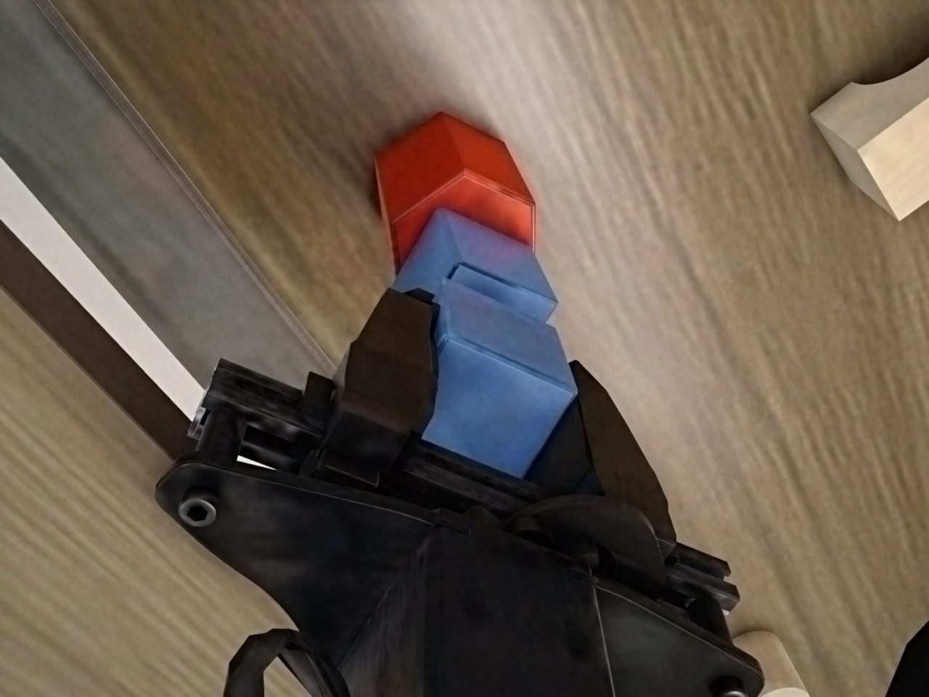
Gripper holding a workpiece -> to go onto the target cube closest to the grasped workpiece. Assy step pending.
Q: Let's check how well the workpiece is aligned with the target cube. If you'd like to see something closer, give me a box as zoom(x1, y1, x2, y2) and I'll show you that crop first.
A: zoom(250, 90, 640, 480)
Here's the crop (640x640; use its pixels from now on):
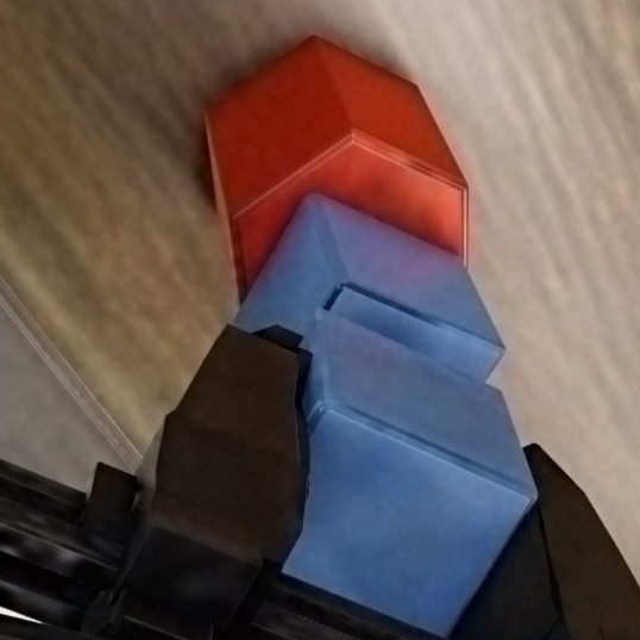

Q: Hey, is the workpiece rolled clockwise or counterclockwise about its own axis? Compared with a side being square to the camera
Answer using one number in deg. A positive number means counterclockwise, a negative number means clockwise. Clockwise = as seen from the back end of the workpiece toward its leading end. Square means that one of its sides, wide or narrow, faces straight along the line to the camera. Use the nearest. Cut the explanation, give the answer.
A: -35

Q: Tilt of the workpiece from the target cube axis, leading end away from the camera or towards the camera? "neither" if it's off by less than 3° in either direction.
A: away

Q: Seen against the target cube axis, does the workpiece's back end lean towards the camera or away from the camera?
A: towards

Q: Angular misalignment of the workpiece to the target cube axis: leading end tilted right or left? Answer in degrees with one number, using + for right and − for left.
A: 4

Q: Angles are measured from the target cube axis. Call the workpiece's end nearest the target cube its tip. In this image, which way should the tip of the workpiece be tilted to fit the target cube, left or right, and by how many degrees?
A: Left, 4 degrees

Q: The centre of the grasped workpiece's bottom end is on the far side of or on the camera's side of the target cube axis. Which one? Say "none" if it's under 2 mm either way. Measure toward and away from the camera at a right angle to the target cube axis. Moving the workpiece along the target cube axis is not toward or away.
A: camera's side

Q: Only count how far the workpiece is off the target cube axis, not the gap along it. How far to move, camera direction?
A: 3.1 mm away from the camera.

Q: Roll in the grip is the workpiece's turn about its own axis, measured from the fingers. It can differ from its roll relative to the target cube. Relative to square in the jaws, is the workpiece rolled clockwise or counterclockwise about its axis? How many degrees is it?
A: 0°

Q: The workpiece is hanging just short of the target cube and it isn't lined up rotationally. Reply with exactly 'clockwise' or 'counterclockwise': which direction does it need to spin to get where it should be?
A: clockwise

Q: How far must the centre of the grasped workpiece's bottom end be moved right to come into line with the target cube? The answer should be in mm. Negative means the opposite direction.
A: 3.8

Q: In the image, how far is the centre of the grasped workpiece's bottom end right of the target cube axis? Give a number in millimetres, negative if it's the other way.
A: -3.8
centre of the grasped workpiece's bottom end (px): [358, 438]
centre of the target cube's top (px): [374, 398]
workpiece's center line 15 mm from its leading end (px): [366, 490]
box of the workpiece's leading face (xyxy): [213, 302, 505, 564]
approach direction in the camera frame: [-0.16, -0.55, 0.82]
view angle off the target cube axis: 34°
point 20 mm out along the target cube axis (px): [400, 478]
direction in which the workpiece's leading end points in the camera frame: [-0.06, -0.43, 0.90]
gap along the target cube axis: 12.7 mm
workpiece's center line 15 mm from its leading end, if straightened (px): [378, 503]
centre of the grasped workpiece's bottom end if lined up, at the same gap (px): [390, 447]
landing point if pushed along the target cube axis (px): [343, 389]
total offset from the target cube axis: 4.9 mm
